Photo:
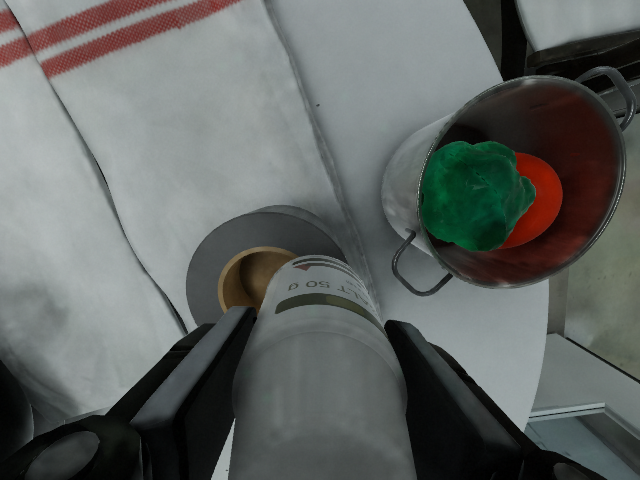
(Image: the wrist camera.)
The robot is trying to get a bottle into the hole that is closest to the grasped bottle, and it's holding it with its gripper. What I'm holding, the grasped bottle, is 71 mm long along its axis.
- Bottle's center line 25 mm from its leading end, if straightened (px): (318,341)
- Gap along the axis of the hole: 21.1 mm

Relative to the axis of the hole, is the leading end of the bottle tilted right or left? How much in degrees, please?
1° right
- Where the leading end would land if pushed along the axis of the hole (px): (317,284)

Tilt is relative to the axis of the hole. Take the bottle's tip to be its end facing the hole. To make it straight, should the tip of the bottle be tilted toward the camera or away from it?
The tip should be tilted 4° toward the camera.
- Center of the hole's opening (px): (270,295)
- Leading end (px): (317,304)
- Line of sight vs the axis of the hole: 28°
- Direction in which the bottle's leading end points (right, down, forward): [-0.02, -0.16, 0.99]
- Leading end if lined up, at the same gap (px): (261,317)
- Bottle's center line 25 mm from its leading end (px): (318,336)

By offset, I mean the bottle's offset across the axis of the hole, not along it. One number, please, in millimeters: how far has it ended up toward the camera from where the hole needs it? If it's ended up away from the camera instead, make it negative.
+11.4 mm
